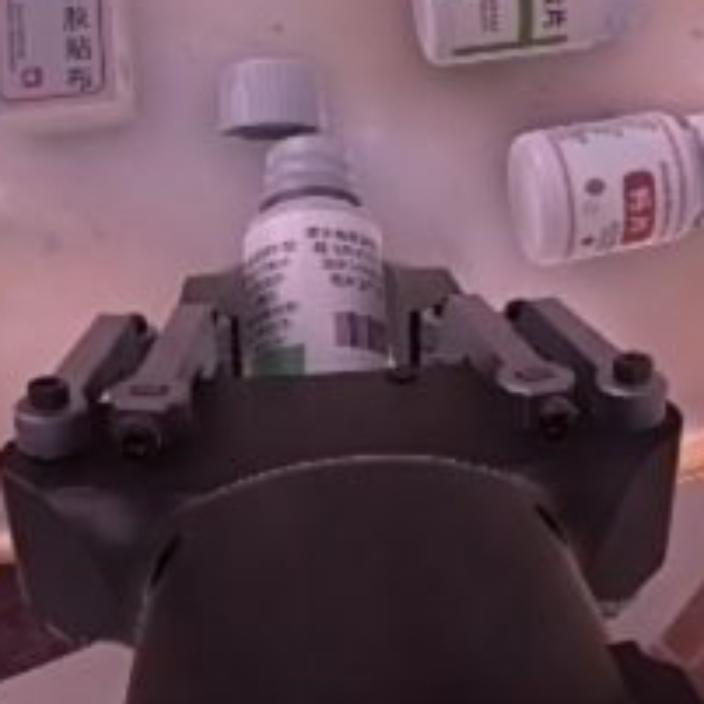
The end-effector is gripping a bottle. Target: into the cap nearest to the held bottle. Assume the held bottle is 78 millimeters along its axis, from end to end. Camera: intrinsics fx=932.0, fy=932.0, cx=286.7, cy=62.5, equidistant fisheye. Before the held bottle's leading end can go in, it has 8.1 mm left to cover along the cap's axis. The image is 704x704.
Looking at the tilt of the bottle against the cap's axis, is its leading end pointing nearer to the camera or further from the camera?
Further
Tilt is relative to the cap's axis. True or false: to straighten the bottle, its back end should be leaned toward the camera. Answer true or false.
false
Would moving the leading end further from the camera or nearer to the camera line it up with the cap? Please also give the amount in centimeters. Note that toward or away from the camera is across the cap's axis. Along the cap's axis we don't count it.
Hard to tell from this view: somewhere between 1.40 cm nearer and 1.00 cm further. A closer look or another angle would help.
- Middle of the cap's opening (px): (272, 131)
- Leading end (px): (308, 157)
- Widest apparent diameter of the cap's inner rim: 96 px
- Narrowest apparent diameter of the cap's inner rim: 16 px
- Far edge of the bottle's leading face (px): (308, 178)
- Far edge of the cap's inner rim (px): (273, 139)
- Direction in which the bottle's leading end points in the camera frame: [-0.03, -0.79, 0.61]
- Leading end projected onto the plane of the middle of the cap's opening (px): (306, 126)
